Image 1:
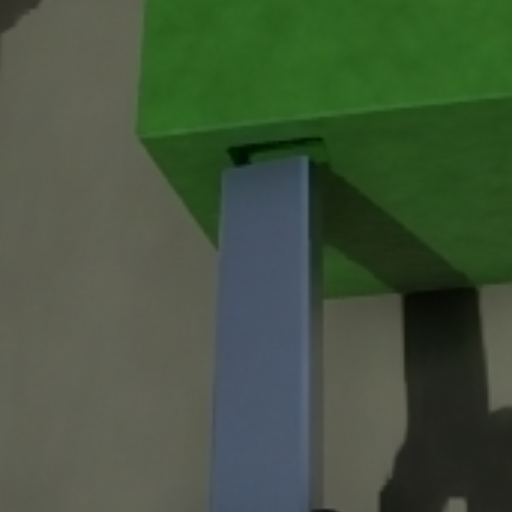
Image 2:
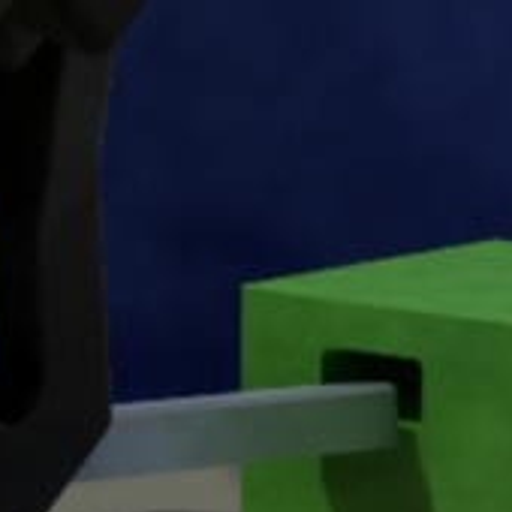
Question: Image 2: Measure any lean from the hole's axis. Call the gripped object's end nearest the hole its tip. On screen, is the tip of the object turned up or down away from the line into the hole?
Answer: down

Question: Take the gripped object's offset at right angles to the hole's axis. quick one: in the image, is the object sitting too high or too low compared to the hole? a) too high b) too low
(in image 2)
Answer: b

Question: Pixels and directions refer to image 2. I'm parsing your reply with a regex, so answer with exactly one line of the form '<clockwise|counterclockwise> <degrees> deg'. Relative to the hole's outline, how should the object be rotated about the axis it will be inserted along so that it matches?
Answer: clockwise 8 deg

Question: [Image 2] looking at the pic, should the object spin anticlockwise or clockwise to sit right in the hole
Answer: clockwise

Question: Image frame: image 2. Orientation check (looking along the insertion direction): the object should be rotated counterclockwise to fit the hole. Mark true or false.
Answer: False

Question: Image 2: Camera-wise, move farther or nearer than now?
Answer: Nearer

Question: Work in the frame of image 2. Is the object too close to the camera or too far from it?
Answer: Too far

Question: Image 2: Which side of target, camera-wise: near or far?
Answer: Far.
